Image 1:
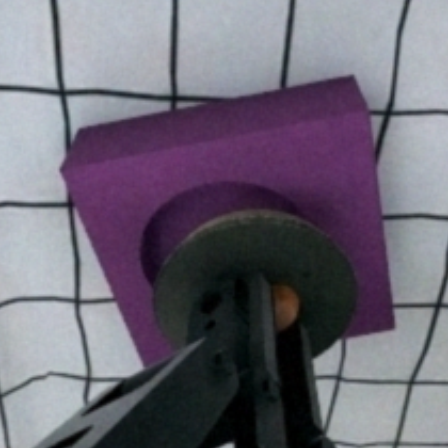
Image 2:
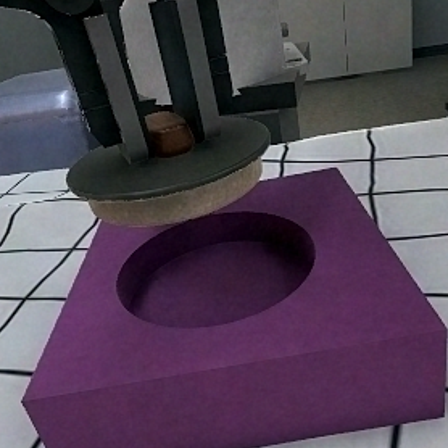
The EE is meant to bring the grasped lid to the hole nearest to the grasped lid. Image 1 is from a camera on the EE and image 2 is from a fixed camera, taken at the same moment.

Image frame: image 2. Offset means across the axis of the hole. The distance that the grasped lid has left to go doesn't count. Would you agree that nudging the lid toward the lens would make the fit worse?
No
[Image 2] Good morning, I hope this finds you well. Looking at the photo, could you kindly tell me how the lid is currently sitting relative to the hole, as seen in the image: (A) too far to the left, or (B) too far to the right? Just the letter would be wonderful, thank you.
A
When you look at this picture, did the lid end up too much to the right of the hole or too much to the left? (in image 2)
left
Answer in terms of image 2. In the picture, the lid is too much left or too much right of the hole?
Too much left
